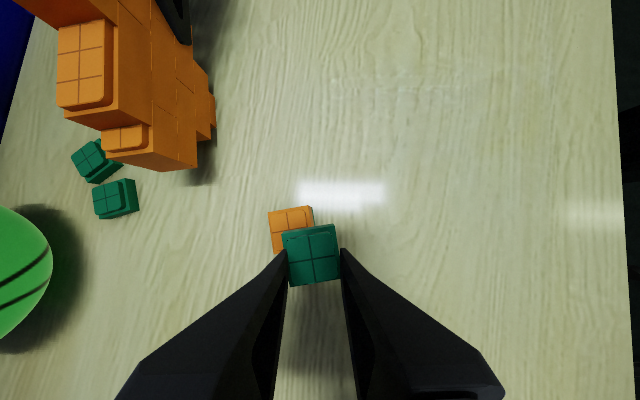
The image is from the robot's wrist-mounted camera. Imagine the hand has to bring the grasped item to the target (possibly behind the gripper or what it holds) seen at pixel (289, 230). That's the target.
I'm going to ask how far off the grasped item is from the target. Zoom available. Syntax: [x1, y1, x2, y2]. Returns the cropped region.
[250, 170, 410, 330]
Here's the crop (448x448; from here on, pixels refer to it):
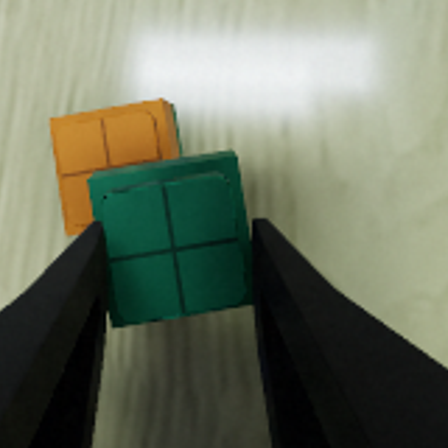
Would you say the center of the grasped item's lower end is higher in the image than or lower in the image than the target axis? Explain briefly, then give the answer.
Leading end at (174, 229), target at (109, 168)
Gap along the axis ≈ 15.8 mm
Pushed straight on, it lands at (182, 219)
Its miss has a component of 50.6 px down in the image
Scale that way ≈ 3.96 px/mm
Offset = 50.6 / 3.96 = 12.8 mm
Final answer: Lower
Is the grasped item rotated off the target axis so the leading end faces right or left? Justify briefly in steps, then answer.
Leading end at (174, 229)
10 mm back along its center line: (174, 243)
If it were straight, that would be at (169, 237)
The difference has a component of 5.2 px right
At about 4.81 px/mm, that's 5.2 / 4.81 = 1.1 mm
Its tail end leans asin(1.1 / 10) = 6° that way, so its leading end points left
Final answer: Left
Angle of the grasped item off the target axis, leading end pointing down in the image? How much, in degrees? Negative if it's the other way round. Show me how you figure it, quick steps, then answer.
Leading end at (174, 229)
10 mm back along its center line: (174, 243)
If it were straight, that would be at (169, 237)
The difference has a component of 5.4 px down in the image
At about 4.95 px/mm, that's 5.4 / 4.95 = 1.1 mm
Its tail end leans asin(1.1 / 10) = 6° that way, so its leading end points up in the image
Final answer: -6
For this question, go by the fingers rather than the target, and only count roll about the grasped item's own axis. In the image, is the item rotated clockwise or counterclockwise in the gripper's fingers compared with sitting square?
counterclockwise
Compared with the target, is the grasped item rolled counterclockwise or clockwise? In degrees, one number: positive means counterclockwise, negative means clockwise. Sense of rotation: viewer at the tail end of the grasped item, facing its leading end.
-1
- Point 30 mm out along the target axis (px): (74, 176)
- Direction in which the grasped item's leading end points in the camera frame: [-0.03, -0.01, 1.00]
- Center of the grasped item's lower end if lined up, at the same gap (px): (93, 171)
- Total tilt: 9°
